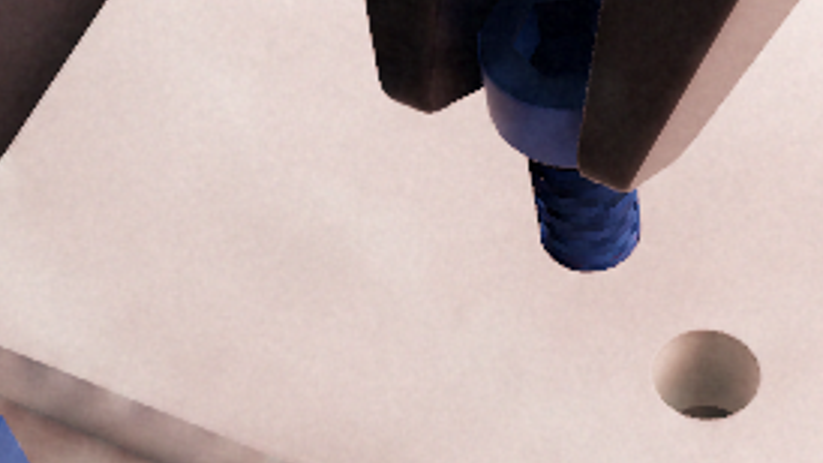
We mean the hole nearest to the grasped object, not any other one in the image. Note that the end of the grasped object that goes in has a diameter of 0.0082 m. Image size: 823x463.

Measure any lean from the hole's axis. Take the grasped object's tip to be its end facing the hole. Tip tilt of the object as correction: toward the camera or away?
As correction, the tip should be tilted 3° toward the camera.
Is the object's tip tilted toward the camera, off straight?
No.
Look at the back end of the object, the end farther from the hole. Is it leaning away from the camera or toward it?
Toward it
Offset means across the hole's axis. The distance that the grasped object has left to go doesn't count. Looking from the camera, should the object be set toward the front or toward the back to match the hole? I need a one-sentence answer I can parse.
It should be set toward the front.
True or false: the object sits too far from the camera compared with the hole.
True
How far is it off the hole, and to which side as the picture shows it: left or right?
8.8 mm to the left
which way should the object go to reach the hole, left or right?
right
